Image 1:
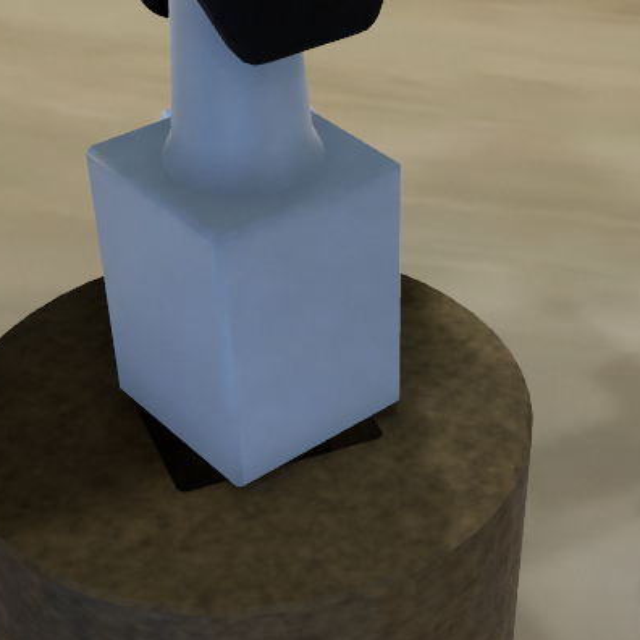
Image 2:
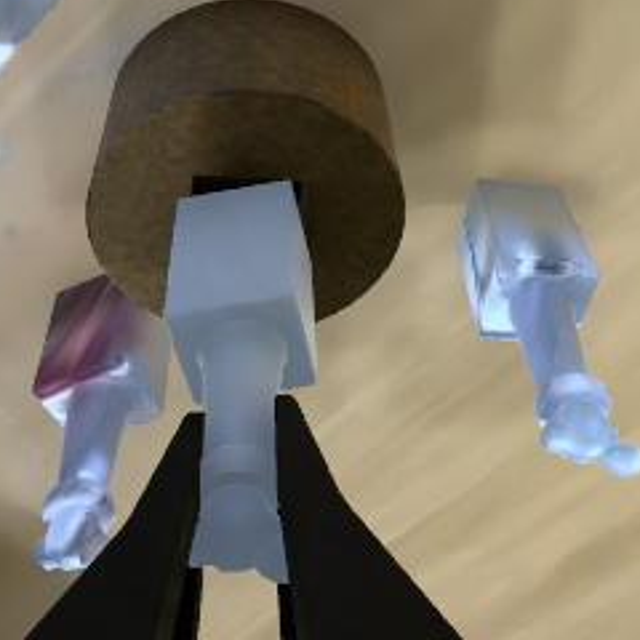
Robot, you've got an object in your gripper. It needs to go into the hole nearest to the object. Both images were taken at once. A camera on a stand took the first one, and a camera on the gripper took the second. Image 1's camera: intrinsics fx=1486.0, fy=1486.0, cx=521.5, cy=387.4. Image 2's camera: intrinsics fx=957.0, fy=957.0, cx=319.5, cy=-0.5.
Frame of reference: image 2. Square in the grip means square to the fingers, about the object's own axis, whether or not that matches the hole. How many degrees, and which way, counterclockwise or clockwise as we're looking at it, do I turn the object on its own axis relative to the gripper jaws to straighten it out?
11.8 degrees clockwise
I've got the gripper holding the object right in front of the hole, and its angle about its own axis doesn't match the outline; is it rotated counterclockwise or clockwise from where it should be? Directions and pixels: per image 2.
It's rotated 17.1° counterclockwise from where it should be.
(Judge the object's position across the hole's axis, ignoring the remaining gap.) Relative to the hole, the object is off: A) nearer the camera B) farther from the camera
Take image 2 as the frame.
B
